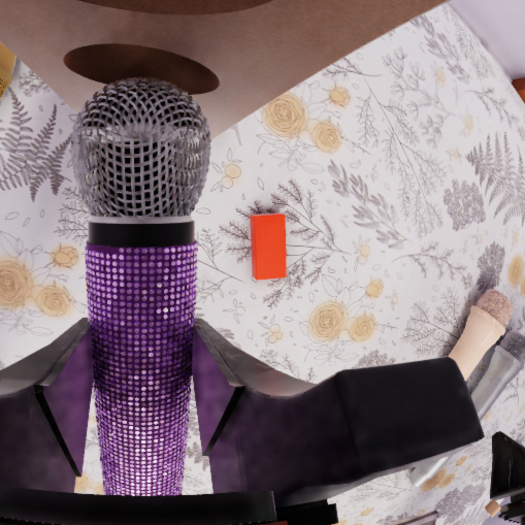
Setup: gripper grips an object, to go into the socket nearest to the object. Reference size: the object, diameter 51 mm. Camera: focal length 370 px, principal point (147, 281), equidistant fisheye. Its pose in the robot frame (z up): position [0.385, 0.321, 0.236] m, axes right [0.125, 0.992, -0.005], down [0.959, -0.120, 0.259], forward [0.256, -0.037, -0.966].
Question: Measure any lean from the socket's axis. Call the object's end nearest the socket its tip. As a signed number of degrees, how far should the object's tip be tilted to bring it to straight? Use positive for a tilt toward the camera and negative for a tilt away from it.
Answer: +2°
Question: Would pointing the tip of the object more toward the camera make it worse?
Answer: No
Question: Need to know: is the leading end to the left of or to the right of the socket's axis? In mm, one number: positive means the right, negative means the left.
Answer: +0.5
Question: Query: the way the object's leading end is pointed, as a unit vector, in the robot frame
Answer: [-0.99, 0.13, -0.03]
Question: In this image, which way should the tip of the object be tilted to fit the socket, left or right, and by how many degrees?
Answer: Right, 9 degrees
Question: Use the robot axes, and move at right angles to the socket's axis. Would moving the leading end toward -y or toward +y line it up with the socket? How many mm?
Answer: +y, 0.1 mm
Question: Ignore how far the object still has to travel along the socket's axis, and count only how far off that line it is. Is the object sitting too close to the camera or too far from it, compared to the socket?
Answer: Too far
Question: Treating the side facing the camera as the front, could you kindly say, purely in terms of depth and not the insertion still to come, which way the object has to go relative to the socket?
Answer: Toward the front
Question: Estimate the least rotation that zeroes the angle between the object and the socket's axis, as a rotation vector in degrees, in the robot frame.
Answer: [0, 2, -9]
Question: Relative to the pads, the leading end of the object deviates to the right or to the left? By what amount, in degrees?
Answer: right, 1°
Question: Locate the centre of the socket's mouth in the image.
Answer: (141, 72)
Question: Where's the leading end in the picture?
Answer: (141, 80)
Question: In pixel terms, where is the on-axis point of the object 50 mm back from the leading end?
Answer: (140, 212)
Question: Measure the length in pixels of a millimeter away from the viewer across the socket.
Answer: 0.8
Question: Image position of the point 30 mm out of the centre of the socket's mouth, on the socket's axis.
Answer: (126, 153)
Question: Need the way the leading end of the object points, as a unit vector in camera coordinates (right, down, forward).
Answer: [0.00, -0.97, -0.23]
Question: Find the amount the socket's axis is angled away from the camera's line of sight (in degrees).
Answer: 73°
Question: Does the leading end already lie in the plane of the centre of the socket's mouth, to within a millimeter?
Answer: yes
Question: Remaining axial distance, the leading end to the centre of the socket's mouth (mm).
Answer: 0.7 mm
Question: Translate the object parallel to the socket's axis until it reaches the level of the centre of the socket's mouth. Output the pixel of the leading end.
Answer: (141, 78)
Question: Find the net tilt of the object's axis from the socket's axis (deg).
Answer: 10°
